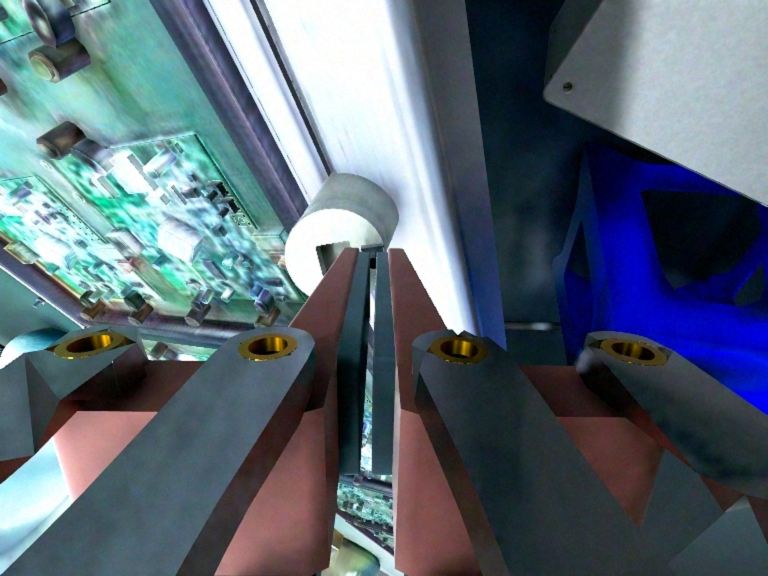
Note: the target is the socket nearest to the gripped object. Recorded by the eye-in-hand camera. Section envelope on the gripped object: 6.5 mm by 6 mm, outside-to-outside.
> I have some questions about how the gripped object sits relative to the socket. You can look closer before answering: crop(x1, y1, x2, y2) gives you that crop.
crop(240, 170, 450, 380)
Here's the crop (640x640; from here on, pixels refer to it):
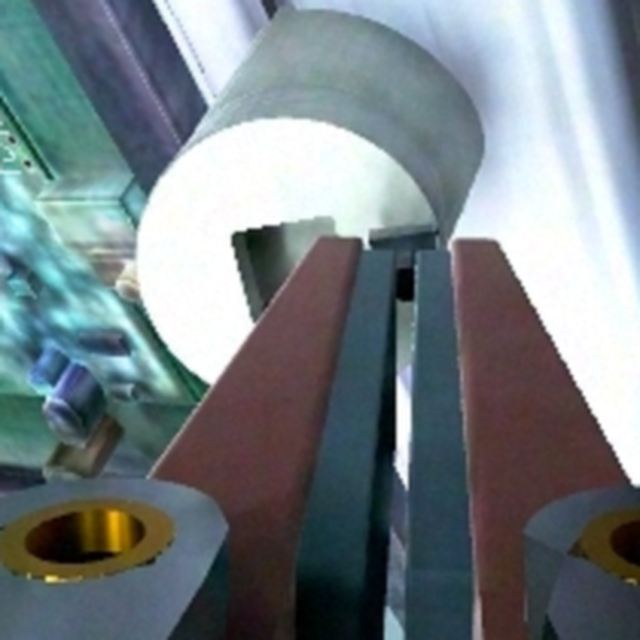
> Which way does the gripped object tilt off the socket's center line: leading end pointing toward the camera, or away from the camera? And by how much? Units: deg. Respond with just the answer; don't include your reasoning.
2° away
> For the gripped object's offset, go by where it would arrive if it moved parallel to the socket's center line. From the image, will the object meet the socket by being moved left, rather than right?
Yes
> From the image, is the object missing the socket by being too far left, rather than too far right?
No
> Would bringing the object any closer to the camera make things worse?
Yes
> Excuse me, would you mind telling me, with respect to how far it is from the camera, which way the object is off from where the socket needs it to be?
Too near the camera
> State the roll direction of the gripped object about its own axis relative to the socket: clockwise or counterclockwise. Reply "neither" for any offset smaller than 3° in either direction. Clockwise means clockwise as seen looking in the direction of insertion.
neither
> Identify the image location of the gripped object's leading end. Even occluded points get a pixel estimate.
(408, 250)
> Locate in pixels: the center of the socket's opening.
(291, 271)
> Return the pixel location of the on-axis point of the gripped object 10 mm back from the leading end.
(406, 282)
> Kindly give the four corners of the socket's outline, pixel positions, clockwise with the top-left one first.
(228, 233), (332, 214), (353, 308), (252, 325)
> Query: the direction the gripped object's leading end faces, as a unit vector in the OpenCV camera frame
[-0.01, -0.36, 0.93]
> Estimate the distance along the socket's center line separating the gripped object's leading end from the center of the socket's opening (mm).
1
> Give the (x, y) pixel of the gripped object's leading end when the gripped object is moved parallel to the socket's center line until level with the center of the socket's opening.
(408, 247)
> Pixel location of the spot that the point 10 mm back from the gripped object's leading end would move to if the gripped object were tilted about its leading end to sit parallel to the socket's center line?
(406, 286)
